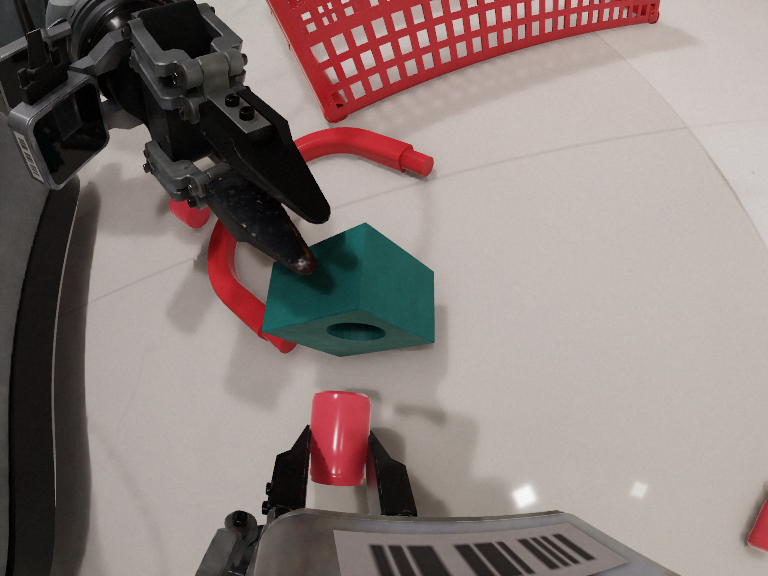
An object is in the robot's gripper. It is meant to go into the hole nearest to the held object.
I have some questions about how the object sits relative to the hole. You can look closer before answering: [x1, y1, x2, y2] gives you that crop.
[260, 260, 530, 530]
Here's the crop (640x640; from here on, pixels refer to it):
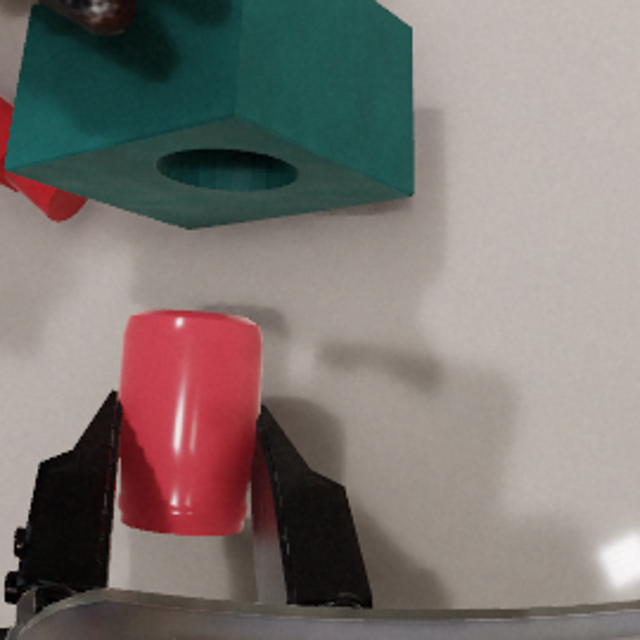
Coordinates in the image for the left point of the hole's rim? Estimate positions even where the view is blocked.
(155, 165)
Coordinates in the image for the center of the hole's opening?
(227, 171)
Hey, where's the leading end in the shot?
(194, 315)
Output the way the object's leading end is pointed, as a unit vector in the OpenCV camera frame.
[0.05, -0.93, 0.36]
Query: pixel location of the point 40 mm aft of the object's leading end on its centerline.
(182, 515)
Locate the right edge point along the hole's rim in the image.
(299, 176)
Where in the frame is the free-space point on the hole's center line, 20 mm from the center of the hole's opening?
(220, 270)
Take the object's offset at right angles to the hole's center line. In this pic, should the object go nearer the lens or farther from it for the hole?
Nearer
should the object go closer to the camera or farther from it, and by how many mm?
closer to the camera, 5 mm
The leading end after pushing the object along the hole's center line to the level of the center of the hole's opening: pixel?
(204, 177)
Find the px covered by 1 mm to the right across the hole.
5.0
